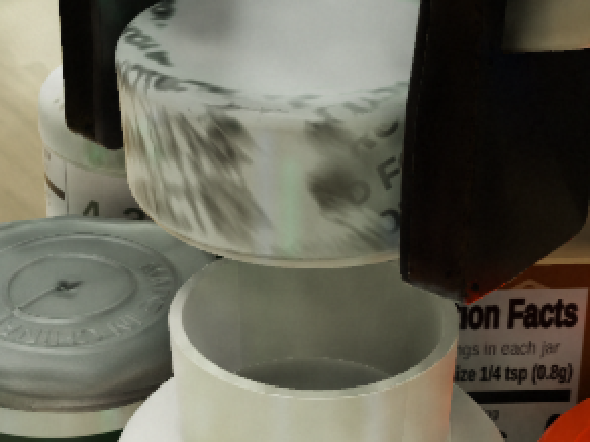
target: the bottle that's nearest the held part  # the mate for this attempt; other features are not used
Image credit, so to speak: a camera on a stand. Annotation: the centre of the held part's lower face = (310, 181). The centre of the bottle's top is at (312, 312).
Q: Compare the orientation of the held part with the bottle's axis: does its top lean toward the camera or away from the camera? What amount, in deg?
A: Toward, 1°
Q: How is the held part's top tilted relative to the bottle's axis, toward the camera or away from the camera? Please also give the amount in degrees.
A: Toward, 1°
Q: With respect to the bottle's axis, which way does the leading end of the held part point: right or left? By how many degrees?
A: Right, 1°
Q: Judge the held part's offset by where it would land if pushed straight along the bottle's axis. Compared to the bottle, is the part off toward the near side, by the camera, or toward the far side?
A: Toward the far side, 3 mm.
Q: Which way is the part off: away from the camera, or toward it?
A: away
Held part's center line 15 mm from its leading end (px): (309, 51)
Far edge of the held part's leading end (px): (310, 104)
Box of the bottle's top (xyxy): [168, 241, 458, 398]
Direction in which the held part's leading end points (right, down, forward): [0.04, 0.90, 0.43]
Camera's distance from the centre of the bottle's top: 15.8 cm
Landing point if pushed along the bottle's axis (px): (309, 298)
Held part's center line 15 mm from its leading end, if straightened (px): (310, 49)
